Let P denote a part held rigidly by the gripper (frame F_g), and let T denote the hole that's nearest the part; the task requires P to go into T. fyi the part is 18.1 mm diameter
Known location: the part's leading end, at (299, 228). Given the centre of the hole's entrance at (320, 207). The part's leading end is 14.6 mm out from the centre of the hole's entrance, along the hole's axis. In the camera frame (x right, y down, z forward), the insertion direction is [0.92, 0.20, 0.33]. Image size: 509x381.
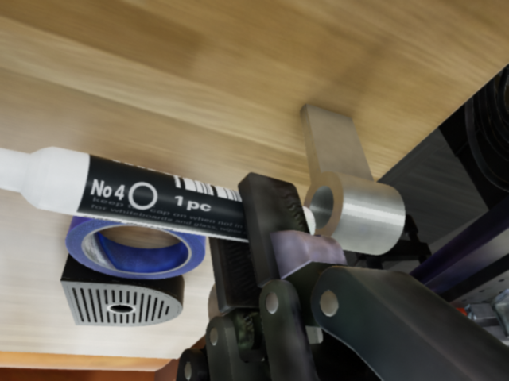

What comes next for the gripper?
Swing the part's tail end 15° further from the camera, pivoting on its leading end. Shift the part 10.6 mm toward the top of the picture and 11.2 mm further from the camera. Then guide it straight in.
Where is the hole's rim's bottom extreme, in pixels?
(316, 229)
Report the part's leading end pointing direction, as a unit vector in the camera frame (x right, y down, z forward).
[0.80, 0.21, 0.56]
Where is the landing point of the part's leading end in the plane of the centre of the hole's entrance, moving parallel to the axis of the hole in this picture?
(330, 234)
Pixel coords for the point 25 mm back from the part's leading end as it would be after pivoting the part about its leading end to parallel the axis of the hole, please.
(241, 217)
